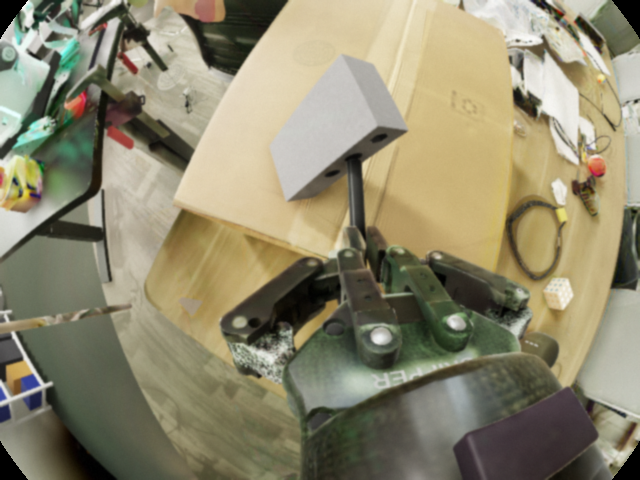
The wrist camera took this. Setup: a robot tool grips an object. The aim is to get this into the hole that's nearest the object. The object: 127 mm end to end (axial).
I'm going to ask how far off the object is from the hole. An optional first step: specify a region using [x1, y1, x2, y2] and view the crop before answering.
[310, 120, 410, 220]
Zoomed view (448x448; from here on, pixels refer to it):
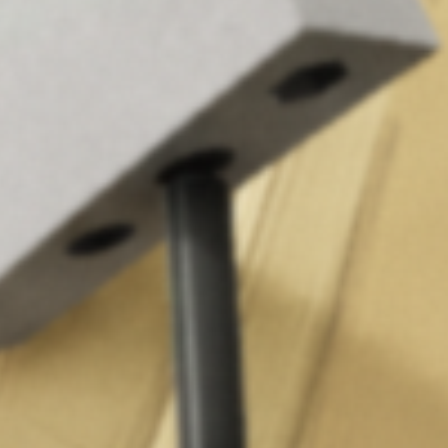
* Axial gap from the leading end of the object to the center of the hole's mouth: 1 mm
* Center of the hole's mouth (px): (194, 168)
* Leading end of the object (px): (197, 179)
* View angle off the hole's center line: 71°
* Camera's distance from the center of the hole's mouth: 18.2 cm
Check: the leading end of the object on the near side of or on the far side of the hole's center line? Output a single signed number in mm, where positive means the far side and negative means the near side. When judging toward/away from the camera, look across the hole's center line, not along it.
2
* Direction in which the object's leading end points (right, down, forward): [-0.04, -1.00, 0.00]
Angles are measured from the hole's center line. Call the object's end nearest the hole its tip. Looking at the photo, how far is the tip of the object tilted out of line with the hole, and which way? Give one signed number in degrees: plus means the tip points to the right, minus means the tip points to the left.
16°
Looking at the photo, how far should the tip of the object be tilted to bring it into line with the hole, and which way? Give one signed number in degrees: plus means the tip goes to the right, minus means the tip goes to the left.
-16°
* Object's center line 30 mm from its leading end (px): (209, 369)
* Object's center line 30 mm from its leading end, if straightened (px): (264, 358)
